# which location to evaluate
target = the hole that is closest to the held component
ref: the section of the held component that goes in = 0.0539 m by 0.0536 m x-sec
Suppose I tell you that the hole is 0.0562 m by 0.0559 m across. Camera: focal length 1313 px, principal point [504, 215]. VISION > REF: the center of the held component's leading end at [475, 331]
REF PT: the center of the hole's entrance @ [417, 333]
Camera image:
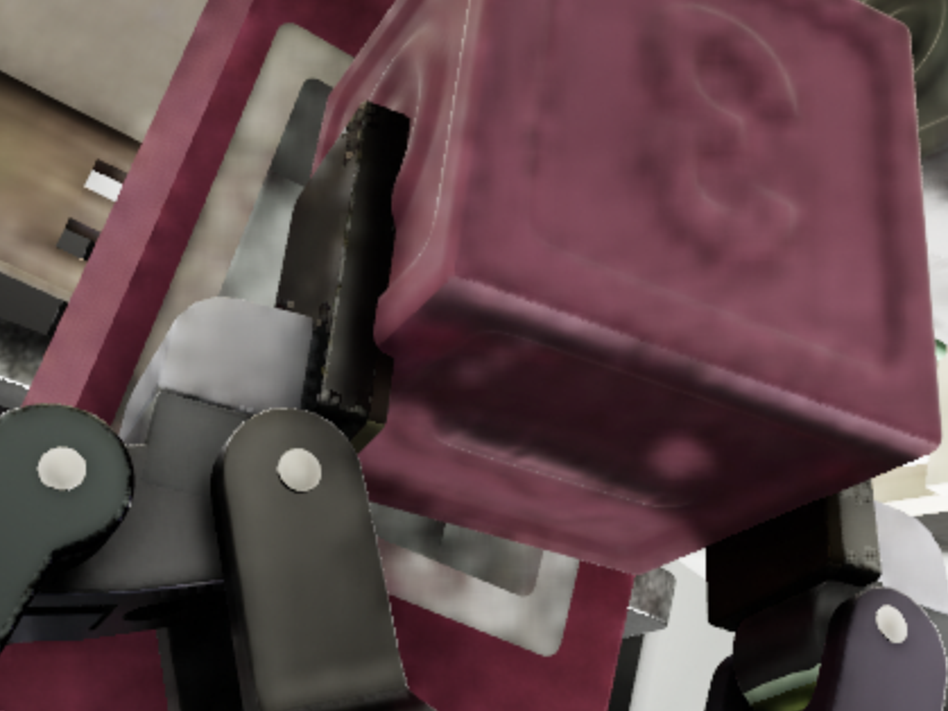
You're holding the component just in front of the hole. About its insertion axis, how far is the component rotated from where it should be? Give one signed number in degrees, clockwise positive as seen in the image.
-5°
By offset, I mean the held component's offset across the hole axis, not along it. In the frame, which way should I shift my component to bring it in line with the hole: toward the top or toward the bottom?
top
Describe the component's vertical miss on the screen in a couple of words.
Too far down
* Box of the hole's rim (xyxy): [158, 72, 616, 601]
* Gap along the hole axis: 12.8 mm
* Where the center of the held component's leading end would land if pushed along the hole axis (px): [428, 351]
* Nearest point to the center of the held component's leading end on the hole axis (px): [464, 312]
